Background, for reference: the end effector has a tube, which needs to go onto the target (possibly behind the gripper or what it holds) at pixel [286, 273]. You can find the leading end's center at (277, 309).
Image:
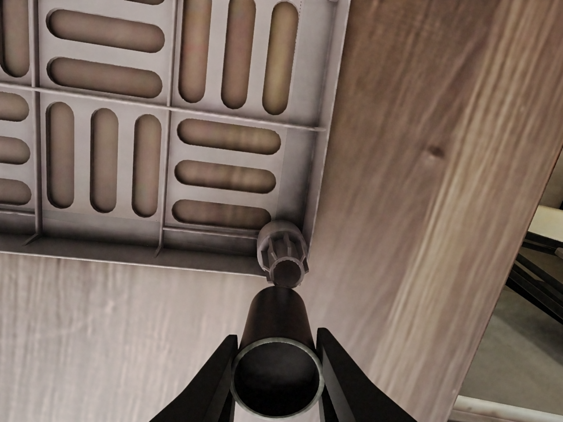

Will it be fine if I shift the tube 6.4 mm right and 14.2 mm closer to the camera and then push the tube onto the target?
No. Swing the tube's tail end 4° right, pivoting on its leading end. Then make that move, and guide it straight on.
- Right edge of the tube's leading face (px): (305, 305)
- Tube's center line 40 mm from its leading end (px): (276, 380)
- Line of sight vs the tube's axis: 29°
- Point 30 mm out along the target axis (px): (296, 312)
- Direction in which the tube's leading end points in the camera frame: [0.00, -0.21, 0.98]
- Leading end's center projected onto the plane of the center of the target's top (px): (277, 307)
